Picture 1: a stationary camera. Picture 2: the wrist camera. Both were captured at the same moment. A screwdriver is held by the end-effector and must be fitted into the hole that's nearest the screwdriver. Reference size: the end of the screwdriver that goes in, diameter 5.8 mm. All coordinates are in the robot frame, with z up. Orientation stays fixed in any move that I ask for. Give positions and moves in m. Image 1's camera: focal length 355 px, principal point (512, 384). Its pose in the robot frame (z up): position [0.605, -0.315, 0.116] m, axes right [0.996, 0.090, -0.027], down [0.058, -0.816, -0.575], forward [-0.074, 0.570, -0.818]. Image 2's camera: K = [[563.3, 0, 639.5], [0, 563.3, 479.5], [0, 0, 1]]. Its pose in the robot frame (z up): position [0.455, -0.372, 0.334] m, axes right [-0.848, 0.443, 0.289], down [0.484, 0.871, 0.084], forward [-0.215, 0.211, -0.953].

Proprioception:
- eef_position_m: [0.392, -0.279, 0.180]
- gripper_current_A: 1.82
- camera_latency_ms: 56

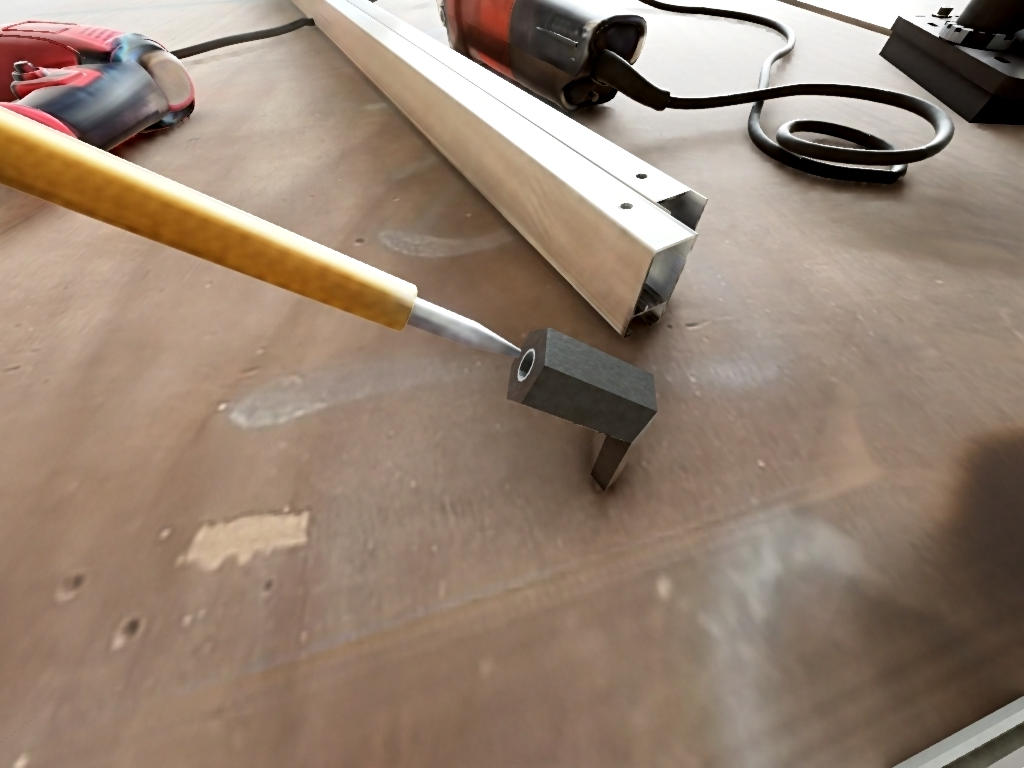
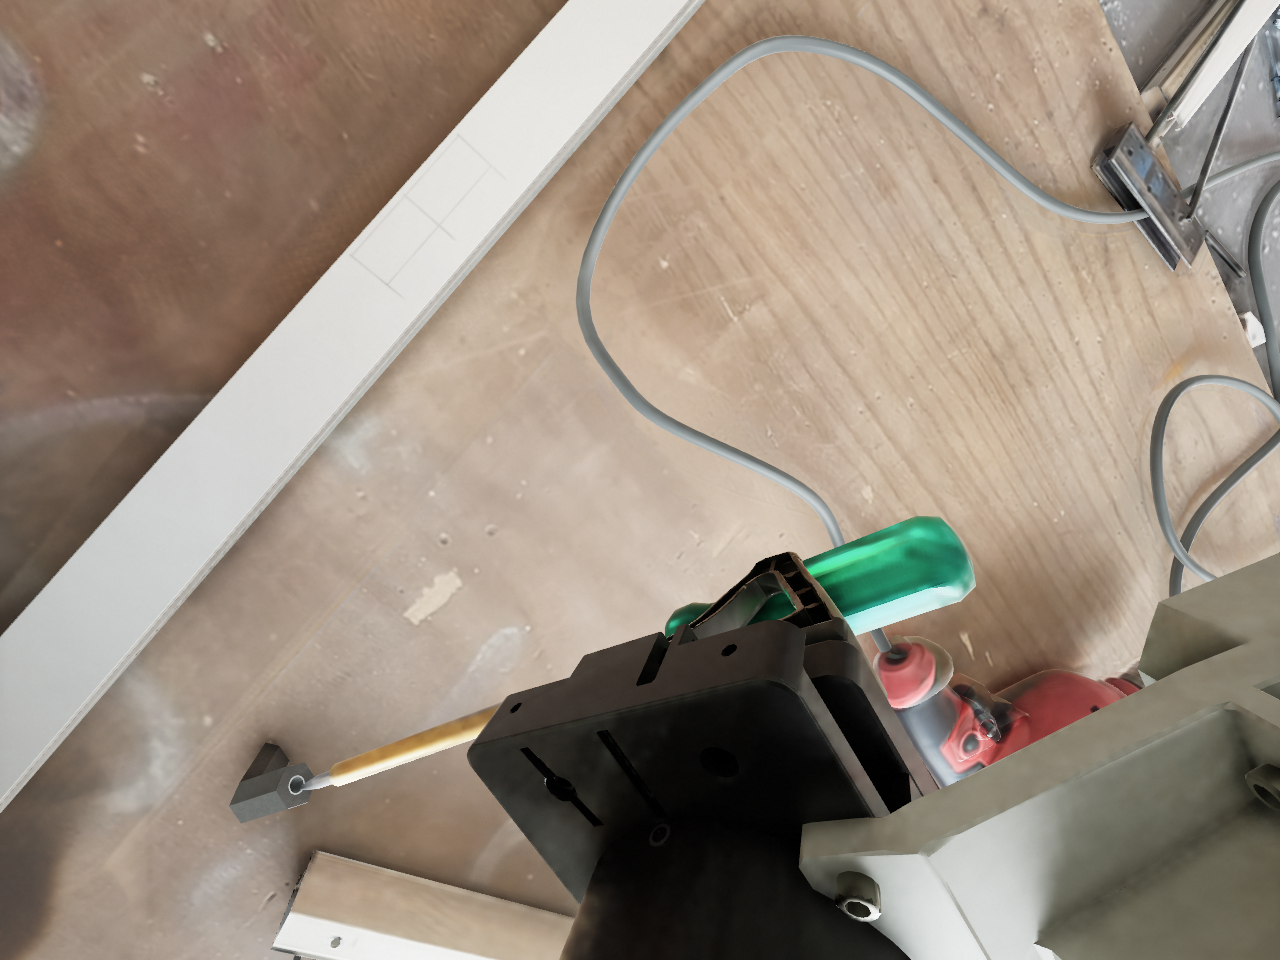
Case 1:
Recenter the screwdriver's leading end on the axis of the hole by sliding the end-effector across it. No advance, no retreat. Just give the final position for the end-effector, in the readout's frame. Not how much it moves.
[0.392, -0.281, 0.180]

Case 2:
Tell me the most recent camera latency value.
56 ms
